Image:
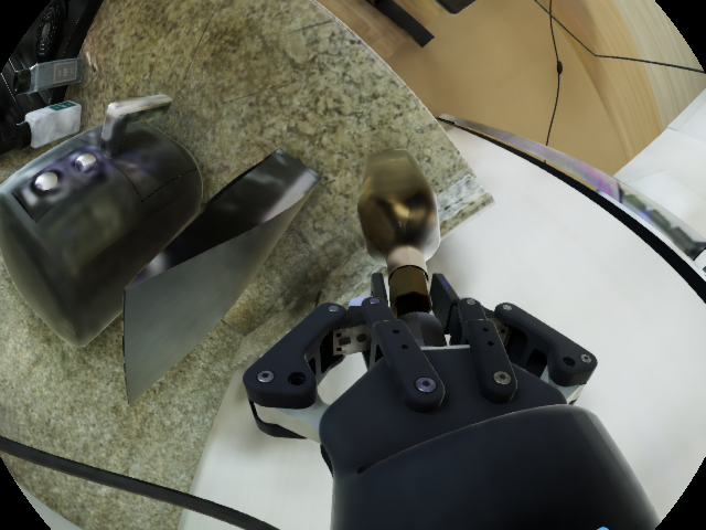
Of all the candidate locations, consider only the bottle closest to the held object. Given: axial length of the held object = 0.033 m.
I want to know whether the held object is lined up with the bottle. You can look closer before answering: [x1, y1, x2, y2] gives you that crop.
[340, 270, 460, 390]
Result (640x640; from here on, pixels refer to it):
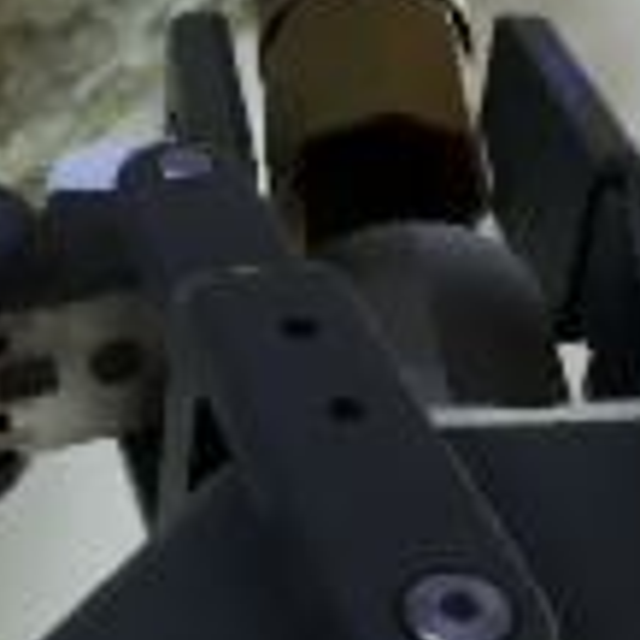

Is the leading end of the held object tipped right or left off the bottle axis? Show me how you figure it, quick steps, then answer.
Leading end at [393, 327]
10 mm back along its center line: [407, 400]
If it were straight, that would be at [401, 402]
The difference has a component of 6.7 px right
At about 10.21 px/mm, that's 6.7 / 10.21 = 0.7 mm
Its back end leans asin(0.7 / 10) = 4° that way, so its leading end points left
So: Left

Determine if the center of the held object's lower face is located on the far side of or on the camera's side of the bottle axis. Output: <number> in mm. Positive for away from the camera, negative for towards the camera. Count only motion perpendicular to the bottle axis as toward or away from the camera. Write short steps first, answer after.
Leading end at [393, 327], bottle at [382, 201]
Gap along the axis ≈ 17.0 mm
Pushed straight on, it lands at [381, 213]
Its miss has a component of 11.0 px away from the camera
Scale that way ≈ 6.62 px/mm
Offset = 11.0 / 6.62 = 1.7 mm
So: 1.7
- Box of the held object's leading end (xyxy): [244, 215, 538, 424]
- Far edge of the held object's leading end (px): [403, 421]
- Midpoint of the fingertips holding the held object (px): [352, 85]
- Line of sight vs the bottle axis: 43°
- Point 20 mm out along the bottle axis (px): [397, 337]
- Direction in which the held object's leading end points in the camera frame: [0.02, -0.54, 0.84]
